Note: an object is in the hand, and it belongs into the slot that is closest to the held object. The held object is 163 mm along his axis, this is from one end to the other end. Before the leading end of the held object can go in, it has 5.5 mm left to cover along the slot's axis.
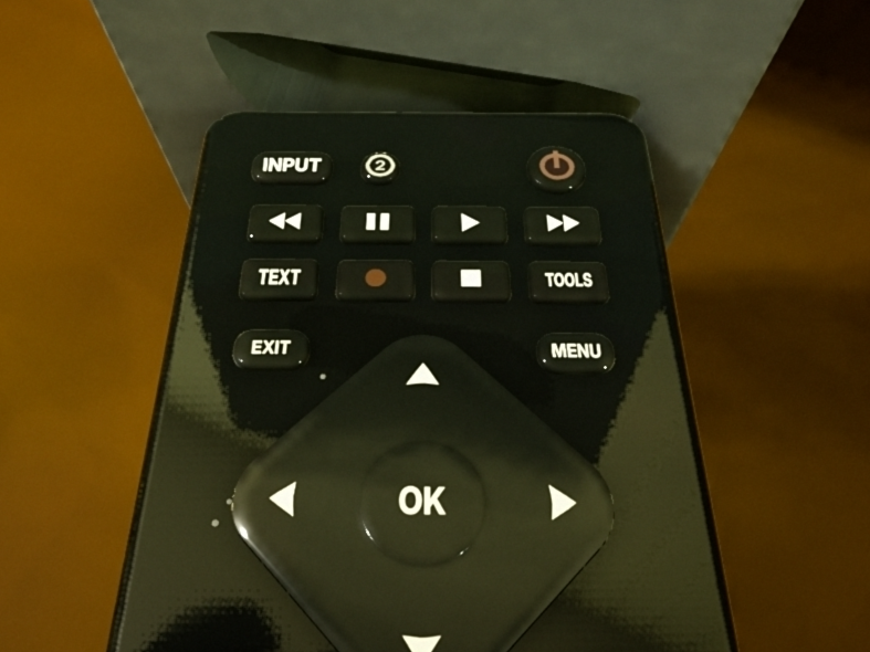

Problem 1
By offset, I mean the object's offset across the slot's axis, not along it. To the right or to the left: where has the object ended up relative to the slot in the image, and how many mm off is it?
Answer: To the right, 2 mm
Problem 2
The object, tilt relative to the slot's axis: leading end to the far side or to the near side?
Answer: Far side
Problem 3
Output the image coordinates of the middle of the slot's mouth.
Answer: [416, 113]
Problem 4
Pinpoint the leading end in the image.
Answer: [423, 158]
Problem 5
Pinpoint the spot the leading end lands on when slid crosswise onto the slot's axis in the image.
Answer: [408, 146]
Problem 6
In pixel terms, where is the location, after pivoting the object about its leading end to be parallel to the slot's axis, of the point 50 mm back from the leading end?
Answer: [331, 526]
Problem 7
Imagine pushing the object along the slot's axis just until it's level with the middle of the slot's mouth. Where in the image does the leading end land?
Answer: [431, 126]
